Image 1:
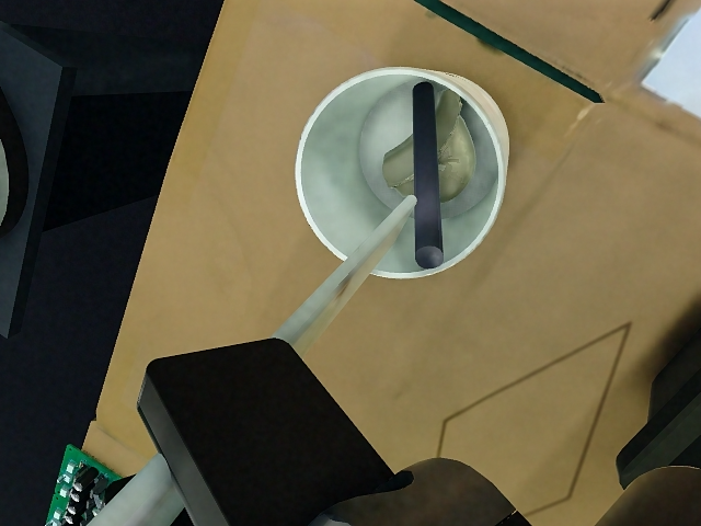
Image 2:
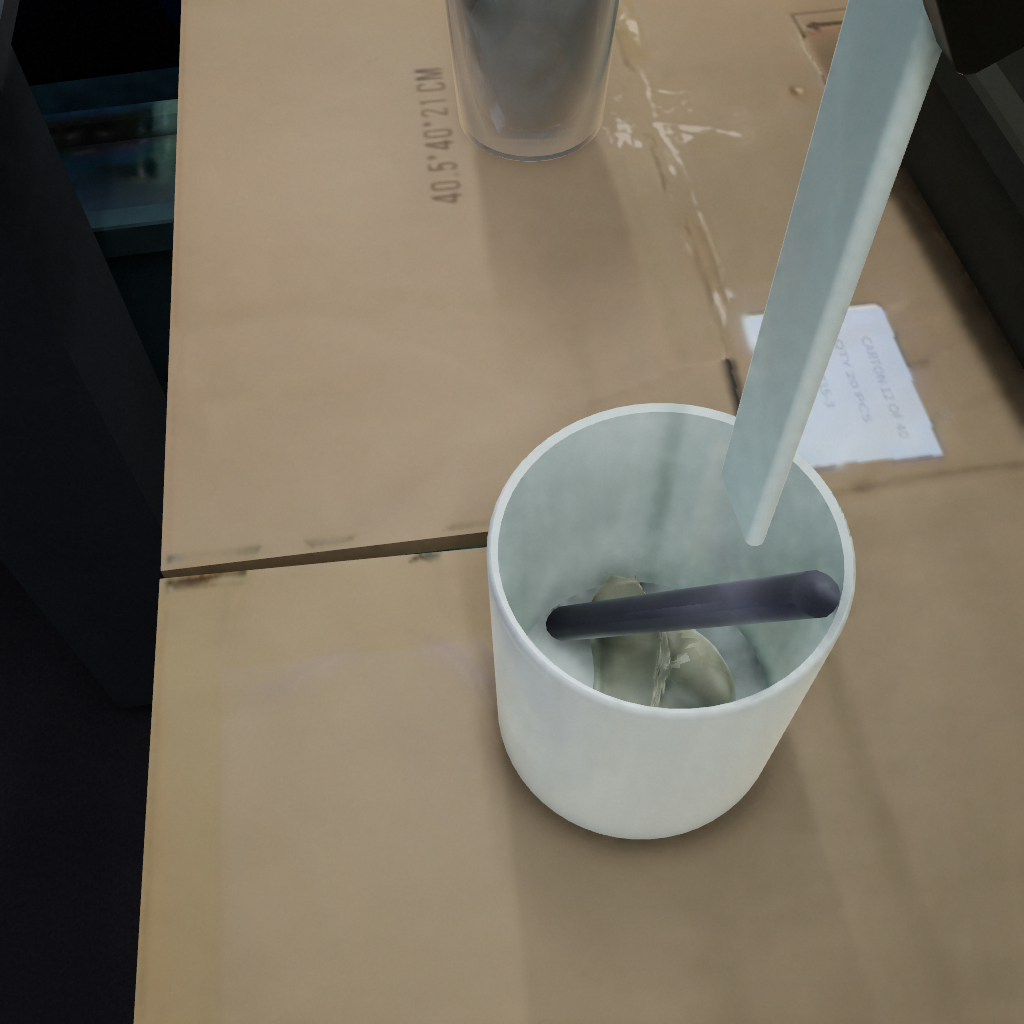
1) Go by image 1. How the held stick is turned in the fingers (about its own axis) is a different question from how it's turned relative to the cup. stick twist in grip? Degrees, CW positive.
+1.7°
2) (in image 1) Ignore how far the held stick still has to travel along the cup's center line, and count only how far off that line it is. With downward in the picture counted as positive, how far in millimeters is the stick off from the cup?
+10.2 mm
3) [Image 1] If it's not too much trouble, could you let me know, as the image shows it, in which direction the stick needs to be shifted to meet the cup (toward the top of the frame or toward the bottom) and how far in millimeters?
Toward the top of the frame, 10.2 mm
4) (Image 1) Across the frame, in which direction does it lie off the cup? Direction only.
right
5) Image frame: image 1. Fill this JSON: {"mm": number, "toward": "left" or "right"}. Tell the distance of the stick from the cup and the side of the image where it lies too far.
{"mm": 7.7, "toward": "right"}
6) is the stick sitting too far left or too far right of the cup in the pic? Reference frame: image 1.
too far right
